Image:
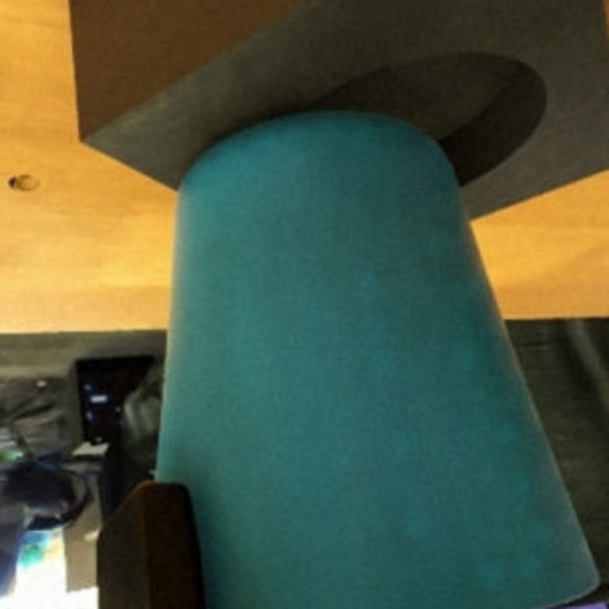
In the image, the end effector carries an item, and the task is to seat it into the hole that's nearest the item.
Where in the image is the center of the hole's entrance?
[398, 151]
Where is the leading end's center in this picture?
[308, 174]
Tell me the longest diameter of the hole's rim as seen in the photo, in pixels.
299 px
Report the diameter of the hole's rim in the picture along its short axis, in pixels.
141 px
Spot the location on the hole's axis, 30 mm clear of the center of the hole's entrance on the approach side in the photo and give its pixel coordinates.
[434, 271]
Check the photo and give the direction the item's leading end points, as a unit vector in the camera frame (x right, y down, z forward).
[-0.08, -0.94, 0.33]
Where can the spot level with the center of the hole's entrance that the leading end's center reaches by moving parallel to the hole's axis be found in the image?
[305, 163]
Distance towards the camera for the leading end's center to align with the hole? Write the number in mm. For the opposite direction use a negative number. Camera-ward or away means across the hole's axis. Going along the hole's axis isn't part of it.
-6.5
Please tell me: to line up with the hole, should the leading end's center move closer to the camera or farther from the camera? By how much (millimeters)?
farther, 6.5 mm
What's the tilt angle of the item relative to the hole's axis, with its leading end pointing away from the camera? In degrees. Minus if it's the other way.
-1
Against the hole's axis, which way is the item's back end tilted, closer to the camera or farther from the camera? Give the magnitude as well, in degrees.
farther, 1°
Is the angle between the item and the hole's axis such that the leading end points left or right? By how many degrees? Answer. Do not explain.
right, 5°
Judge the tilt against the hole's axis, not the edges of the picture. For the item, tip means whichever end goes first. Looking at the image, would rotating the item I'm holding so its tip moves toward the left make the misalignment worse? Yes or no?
No
